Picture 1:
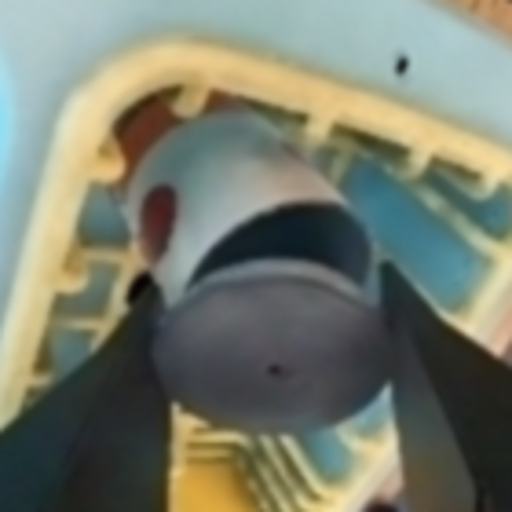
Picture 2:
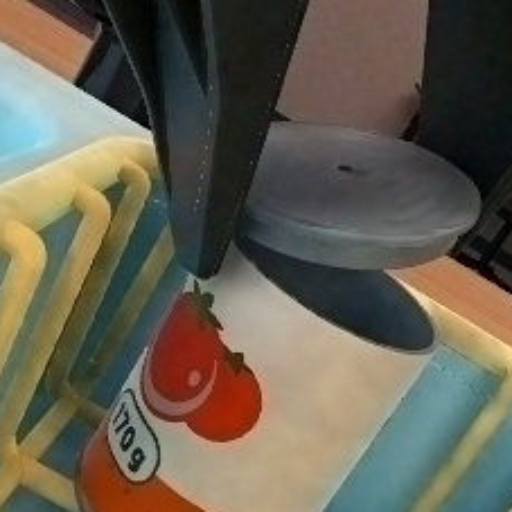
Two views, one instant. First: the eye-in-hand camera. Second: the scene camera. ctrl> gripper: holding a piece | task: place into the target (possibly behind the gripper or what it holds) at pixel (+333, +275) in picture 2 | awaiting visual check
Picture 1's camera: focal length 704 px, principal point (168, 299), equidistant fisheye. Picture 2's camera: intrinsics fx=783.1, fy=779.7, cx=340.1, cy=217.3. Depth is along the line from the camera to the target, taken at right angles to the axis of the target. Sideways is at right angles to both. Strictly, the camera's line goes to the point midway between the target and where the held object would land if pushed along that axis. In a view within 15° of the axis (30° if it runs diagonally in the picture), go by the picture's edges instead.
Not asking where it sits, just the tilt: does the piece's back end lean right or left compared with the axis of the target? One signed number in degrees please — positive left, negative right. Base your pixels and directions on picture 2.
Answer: 19
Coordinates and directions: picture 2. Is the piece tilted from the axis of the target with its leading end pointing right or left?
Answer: Right
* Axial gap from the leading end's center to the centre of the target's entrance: 11.7 mm
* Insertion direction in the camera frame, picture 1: [-0.32, -0.62, 0.72]
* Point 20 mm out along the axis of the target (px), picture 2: (394, 182)
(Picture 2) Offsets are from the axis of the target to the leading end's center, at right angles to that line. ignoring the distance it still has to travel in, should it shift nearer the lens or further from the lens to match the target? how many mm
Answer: further from the lens, 4.2 mm
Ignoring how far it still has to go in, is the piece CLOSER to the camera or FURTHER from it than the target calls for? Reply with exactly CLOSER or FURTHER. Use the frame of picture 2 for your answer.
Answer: CLOSER
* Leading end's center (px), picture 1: (274, 338)
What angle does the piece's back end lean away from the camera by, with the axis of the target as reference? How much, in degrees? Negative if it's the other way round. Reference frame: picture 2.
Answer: -14
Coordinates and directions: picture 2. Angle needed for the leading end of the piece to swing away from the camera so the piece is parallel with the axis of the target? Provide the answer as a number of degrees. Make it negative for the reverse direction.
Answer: -14
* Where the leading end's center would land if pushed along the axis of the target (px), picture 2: (302, 264)
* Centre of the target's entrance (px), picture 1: (281, 289)
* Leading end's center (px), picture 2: (337, 208)
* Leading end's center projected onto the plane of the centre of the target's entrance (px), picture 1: (249, 301)
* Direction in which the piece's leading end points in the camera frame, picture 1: [0.09, -0.69, 0.72]
